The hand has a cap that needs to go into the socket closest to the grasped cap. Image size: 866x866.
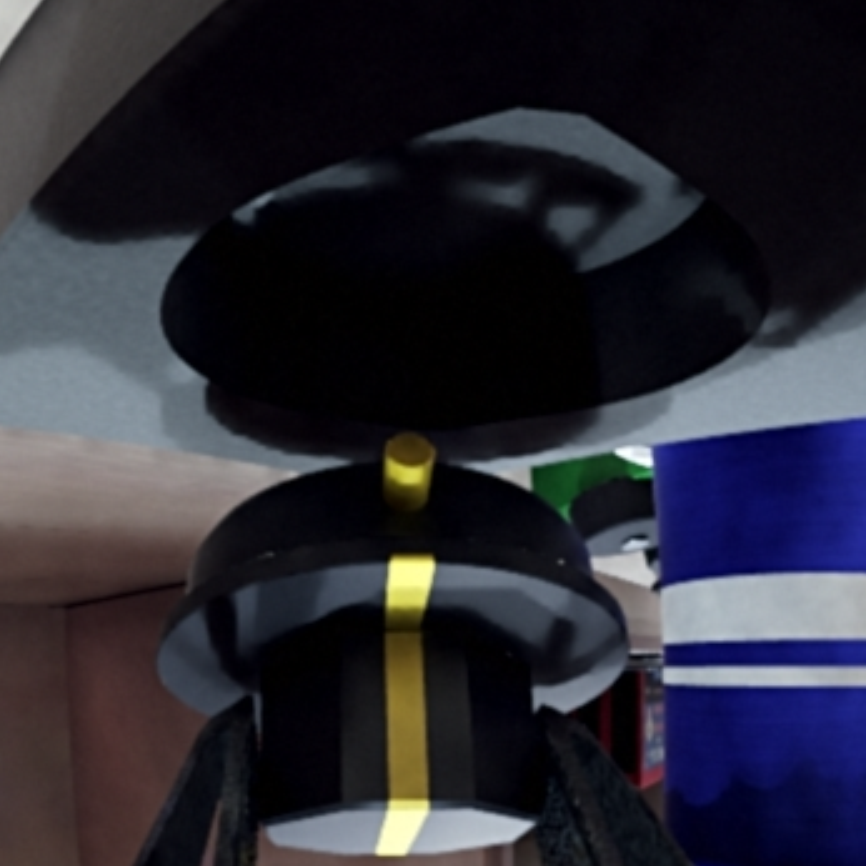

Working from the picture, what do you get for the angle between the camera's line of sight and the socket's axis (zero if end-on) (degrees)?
65

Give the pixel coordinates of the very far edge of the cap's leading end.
[401, 649]

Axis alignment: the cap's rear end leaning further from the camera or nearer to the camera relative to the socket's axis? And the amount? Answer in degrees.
22° nearer

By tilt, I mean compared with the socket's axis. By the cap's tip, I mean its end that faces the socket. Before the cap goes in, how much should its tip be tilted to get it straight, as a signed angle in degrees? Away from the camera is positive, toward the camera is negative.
-22°

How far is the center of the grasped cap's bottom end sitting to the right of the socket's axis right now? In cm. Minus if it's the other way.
-1.41

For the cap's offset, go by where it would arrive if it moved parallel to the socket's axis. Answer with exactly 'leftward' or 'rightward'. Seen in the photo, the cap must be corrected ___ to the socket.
rightward

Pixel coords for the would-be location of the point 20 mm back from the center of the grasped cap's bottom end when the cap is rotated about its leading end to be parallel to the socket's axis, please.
[393, 687]

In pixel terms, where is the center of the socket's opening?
[468, 329]

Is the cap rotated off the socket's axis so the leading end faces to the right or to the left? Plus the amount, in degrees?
1° left

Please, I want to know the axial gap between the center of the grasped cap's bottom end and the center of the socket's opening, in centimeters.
2.86

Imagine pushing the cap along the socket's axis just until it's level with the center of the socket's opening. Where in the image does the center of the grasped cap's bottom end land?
[383, 419]

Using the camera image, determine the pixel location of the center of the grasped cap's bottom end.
[389, 573]

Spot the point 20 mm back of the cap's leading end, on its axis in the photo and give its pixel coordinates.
[393, 679]

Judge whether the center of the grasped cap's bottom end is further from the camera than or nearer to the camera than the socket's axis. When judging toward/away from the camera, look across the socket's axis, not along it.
Further

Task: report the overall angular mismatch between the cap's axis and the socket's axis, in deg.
22
